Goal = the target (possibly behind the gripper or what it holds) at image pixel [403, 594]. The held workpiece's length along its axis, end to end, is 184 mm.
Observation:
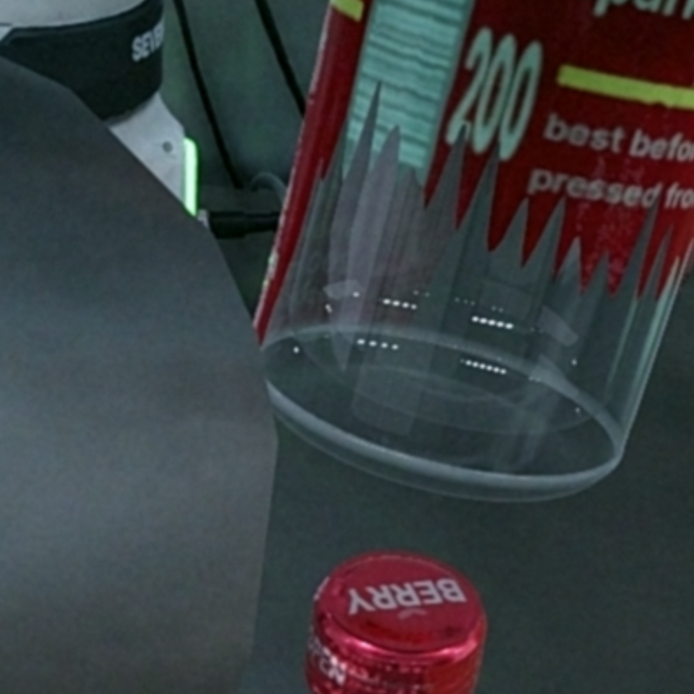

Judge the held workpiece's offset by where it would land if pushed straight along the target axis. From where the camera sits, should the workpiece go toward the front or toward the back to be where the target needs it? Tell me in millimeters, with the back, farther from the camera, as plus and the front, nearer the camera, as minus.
+2.2 mm
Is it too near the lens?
Yes
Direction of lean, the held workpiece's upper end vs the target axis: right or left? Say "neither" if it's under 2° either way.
Right
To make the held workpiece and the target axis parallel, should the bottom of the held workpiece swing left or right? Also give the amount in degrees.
Right, 5°
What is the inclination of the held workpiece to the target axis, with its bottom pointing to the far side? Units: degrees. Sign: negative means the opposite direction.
-10
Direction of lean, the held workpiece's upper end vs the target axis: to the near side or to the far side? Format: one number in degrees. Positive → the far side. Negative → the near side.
10
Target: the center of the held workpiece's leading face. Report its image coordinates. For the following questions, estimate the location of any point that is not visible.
(428, 425)
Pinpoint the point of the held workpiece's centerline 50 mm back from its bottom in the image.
(535, 55)
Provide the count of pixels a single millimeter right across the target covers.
6.4
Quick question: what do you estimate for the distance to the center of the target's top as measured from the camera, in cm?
22.4 cm
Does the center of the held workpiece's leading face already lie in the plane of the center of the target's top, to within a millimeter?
No
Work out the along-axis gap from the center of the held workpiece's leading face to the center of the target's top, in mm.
32.2 mm
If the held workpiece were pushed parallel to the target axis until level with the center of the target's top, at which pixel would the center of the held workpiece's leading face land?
(394, 601)
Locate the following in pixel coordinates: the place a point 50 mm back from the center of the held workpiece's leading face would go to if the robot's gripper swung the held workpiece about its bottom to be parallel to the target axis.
(496, 64)
